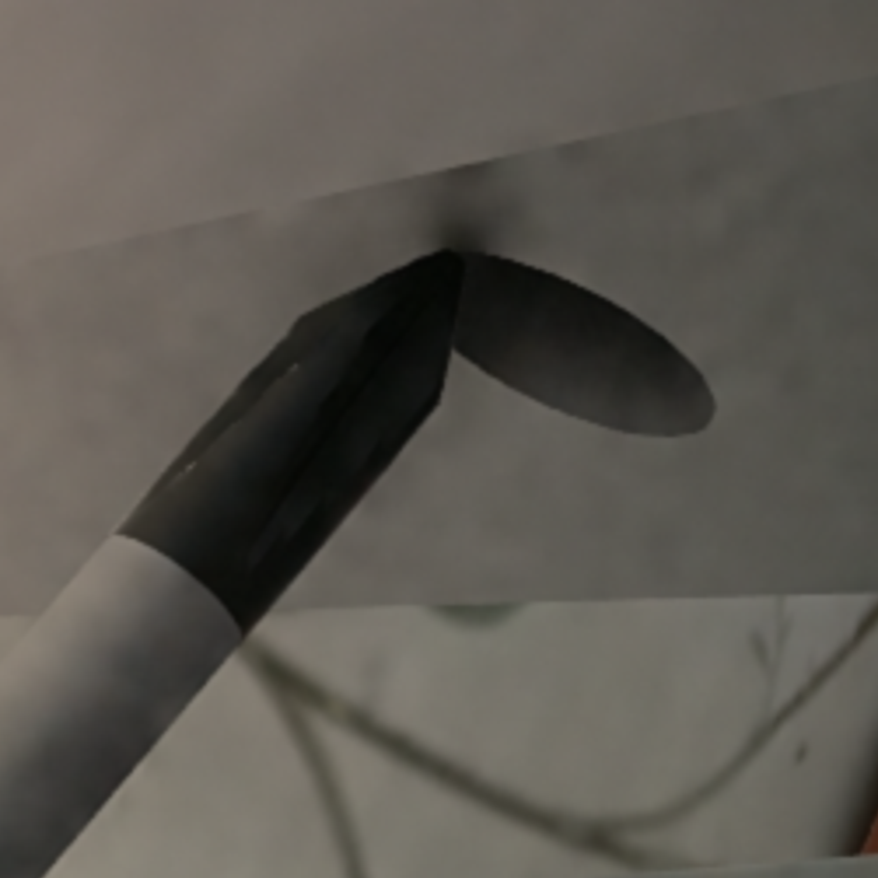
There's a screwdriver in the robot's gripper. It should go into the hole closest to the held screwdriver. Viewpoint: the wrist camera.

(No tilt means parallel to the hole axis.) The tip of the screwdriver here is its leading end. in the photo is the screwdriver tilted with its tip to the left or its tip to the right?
right
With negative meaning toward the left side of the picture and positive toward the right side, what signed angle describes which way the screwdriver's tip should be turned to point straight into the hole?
-10°
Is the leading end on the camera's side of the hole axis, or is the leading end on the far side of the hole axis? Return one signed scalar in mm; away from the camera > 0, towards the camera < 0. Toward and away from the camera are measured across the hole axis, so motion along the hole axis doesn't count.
-2.7
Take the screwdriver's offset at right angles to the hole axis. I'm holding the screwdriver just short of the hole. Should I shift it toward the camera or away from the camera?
I should shift it away from the camera.
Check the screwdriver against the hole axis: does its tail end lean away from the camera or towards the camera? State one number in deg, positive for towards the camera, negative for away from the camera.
0
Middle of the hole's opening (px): (556, 344)
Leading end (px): (454, 259)
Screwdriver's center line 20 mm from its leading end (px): (68, 715)
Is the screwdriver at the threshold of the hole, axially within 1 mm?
Yes
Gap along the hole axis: 0.1 mm
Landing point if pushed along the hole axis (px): (455, 256)
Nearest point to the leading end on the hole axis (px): (554, 347)
